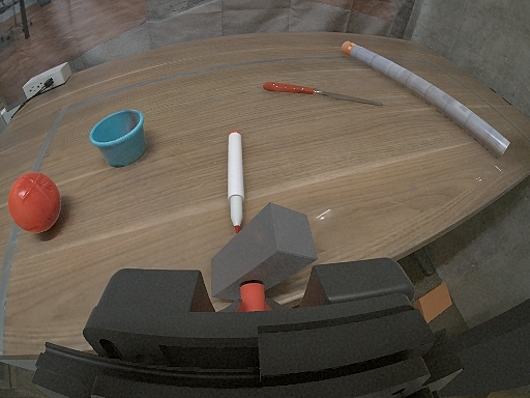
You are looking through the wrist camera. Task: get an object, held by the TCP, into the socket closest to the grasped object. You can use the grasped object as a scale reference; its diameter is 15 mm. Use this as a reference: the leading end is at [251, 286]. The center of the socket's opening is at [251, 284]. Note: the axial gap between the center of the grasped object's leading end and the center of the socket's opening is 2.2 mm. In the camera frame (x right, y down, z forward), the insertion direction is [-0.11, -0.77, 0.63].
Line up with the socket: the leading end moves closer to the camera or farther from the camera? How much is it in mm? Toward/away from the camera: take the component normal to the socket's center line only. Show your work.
Leading end at [251, 286], socket at [251, 284]
Gap along the axis ≈ 2.2 mm
Pushed straight in, it lands at [251, 283]
Its miss has a component of 0.5 px closer to the camera
Scale that way ≈ 0.53 px/mm
Offset = 0.5 / 0.53 = 0.9 mm
Final answer: farther, 0.9 mm
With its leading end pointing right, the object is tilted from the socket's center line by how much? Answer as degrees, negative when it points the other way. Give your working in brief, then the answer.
Leading end at [251, 286]
10 mm back along its center line: [253, 301]
If it were straight, that would be at [253, 301]
The difference has a component of 0.1 px left
At about 1.58 px/mm, that's 0.1 / 1.58 = 0.1 mm
Its rear end leans asin(0.1 / 10) = 1° that way, so its leading end points right
Final answer: 1
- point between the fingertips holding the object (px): [252, 303]
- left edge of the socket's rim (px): [239, 285]
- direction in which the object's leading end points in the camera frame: [-0.10, -0.77, 0.63]
